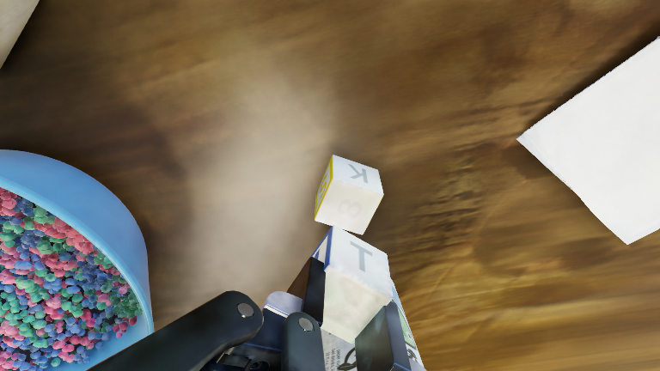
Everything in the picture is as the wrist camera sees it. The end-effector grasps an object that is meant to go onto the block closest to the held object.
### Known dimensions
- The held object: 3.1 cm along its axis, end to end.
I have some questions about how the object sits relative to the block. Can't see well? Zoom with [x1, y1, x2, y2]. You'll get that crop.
[240, 130, 470, 360]
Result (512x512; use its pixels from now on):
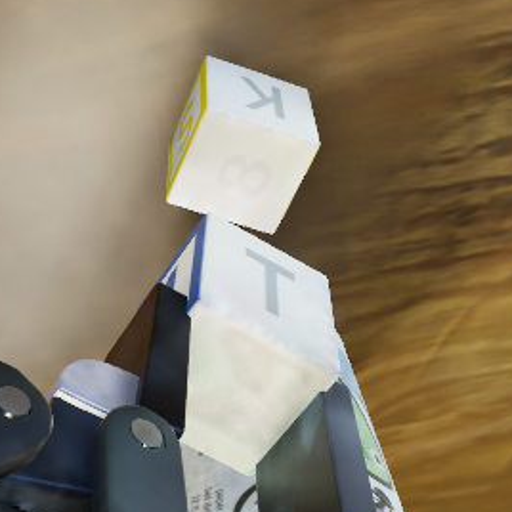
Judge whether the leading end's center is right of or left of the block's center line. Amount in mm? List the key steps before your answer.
Leading end at (230, 293), block at (241, 174)
Gap along the axis ≈ 34.7 mm
Pushed straight on, it lands at (225, 199)
Its miss has a component of 18.1 px left
Scale that way ≈ 4.09 px/mm
Offset = 18.1 / 4.09 = 4.4 mm
Final answer: 4.4 mm left
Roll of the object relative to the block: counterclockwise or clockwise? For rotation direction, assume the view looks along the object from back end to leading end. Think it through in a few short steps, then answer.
Across its leading end, its midline runs from (170, 260) to (289, 325)
Matched to the block, that would run from (164, 270) to (296, 315)
So it's rolled about 10° clockwise
Final answer: clockwise
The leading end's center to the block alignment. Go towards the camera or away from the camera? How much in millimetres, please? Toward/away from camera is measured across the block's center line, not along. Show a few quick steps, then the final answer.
Leading end at (230, 293), block at (241, 174)
Gap along the axis ≈ 34.7 mm
Pushed straight on, it lands at (225, 199)
Its miss has a component of 23.4 px away from the camera
Scale that way ≈ 3.39 px/mm
Offset = 23.4 / 3.39 = 6.9 mm
Final answer: 6.9 mm towards
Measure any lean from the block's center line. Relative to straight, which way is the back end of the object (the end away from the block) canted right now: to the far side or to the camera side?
Camera side
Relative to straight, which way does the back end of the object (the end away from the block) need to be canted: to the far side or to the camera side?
Far side
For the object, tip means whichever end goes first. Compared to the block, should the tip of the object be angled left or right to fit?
Left.
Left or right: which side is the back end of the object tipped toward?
Left
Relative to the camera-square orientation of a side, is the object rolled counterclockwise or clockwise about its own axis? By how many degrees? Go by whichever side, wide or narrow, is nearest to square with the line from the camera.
31° clockwise
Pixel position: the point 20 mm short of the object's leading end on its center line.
(229, 353)
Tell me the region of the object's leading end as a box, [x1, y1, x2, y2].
[135, 207, 329, 371]
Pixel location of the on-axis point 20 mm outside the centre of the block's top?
(246, 224)
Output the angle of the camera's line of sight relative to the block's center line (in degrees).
33
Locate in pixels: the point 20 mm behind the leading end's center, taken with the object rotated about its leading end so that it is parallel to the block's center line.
(234, 362)
